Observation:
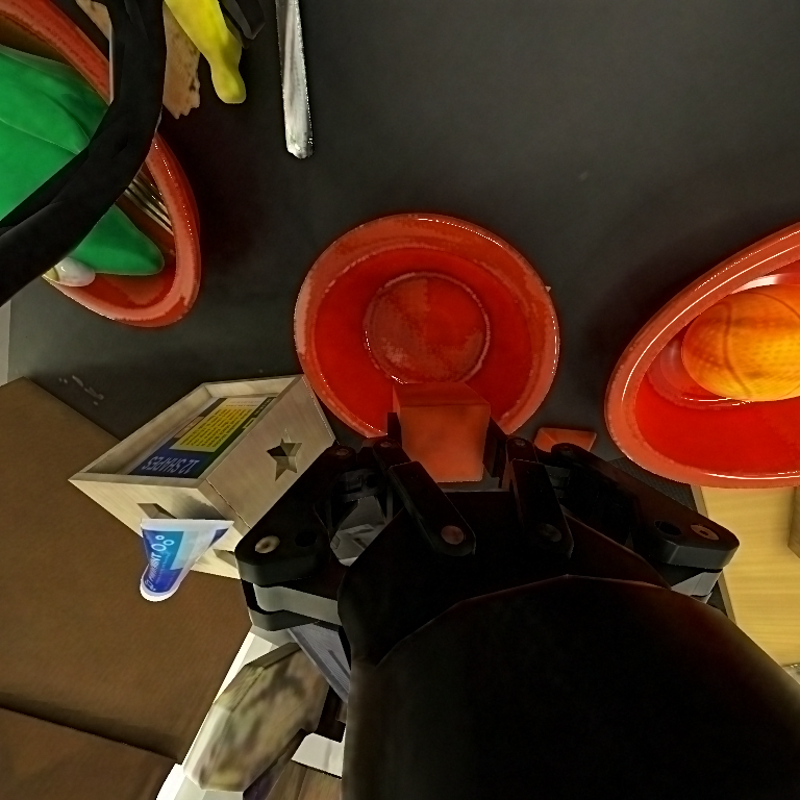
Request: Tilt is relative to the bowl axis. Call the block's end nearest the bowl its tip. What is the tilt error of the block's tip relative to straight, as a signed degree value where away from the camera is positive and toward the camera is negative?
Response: +19°
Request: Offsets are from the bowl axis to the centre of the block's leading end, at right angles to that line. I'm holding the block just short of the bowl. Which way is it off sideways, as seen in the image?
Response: Right.
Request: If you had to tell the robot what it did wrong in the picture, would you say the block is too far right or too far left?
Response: I'd say it's too far right.
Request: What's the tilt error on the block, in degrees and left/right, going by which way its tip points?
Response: 12° left
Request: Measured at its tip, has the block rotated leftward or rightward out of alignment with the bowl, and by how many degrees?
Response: Leftward, 12°
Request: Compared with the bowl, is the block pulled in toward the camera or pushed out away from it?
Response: Pushed out
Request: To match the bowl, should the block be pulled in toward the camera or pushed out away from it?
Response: Pulled in
